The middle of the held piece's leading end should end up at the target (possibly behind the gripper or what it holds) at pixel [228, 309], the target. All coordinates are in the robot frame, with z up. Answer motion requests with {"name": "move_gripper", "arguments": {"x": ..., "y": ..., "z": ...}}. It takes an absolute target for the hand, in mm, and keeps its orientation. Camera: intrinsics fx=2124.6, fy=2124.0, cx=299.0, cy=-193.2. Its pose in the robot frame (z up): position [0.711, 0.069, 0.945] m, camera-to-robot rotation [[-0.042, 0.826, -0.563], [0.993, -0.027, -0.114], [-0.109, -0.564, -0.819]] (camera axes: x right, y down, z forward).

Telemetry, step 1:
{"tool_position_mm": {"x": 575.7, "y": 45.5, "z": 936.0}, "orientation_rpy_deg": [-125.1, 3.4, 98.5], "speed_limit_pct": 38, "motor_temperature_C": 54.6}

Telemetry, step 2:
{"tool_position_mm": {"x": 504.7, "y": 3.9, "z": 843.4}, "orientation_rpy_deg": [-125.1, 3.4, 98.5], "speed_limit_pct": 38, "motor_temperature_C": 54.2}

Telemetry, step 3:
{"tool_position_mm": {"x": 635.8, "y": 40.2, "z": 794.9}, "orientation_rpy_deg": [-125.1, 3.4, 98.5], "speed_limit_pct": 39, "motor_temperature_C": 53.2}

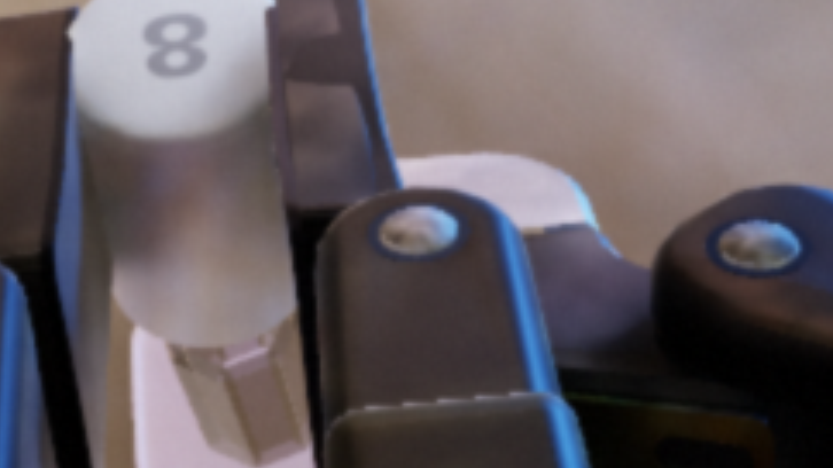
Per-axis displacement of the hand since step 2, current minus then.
{"x": 131.1, "y": 36.3, "z": -48.5}
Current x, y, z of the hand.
{"x": 635.8, "y": 40.2, "z": 794.9}
